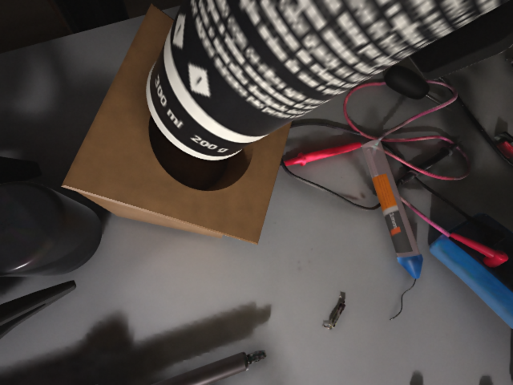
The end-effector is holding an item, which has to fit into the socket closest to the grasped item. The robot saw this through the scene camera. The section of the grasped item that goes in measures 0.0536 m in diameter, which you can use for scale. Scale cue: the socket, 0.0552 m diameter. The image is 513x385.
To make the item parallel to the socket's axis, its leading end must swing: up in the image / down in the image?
up

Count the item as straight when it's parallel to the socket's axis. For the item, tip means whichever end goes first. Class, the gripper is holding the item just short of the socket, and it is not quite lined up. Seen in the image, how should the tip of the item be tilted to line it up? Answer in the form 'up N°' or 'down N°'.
up 8°

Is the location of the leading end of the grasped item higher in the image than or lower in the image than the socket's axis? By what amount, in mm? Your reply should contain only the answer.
higher, 13.1 mm

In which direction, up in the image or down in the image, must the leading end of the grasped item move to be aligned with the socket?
down

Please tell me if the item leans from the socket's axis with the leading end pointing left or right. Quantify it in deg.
left, 5 degrees

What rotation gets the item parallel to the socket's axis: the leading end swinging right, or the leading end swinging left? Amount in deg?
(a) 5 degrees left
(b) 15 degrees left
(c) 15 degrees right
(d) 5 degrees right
d

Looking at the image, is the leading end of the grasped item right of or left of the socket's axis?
left

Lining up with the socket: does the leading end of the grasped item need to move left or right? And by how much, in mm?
right, 3.2 mm

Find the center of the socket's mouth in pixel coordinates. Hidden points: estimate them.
(207, 137)

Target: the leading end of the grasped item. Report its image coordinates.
(204, 107)

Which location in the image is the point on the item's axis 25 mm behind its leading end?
(231, 79)

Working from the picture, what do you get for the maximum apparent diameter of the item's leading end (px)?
120 px

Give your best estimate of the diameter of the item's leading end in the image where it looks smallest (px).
87 px

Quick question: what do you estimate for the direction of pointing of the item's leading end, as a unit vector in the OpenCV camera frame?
[-0.60, 0.16, 0.78]

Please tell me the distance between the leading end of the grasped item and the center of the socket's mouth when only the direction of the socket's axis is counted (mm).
4.1 mm

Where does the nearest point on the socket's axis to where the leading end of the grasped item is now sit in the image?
(210, 135)

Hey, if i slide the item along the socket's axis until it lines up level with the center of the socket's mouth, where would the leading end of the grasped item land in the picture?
(201, 110)
